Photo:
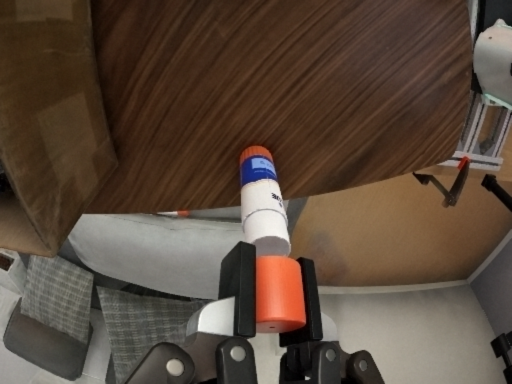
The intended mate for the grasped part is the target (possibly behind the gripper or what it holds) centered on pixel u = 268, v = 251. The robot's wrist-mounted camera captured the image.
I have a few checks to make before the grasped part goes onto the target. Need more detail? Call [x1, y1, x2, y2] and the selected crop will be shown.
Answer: [170, 174, 380, 384]
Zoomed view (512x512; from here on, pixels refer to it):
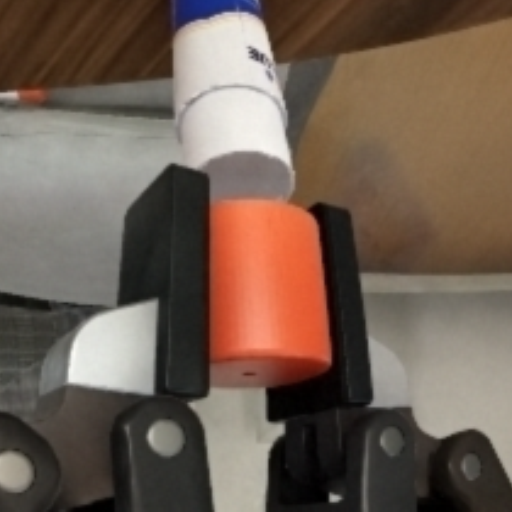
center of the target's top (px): (240, 189)
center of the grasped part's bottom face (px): (243, 233)
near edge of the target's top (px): (235, 150)
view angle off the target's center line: 49°
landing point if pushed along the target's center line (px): (234, 164)
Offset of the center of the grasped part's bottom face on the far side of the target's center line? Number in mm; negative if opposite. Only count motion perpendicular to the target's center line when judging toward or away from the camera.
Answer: -7.7
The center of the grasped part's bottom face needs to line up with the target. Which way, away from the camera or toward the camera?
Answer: away
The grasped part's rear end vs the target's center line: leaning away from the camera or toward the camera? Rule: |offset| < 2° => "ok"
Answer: away
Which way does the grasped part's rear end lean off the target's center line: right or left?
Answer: left
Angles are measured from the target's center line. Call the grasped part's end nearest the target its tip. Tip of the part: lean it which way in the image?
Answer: Left
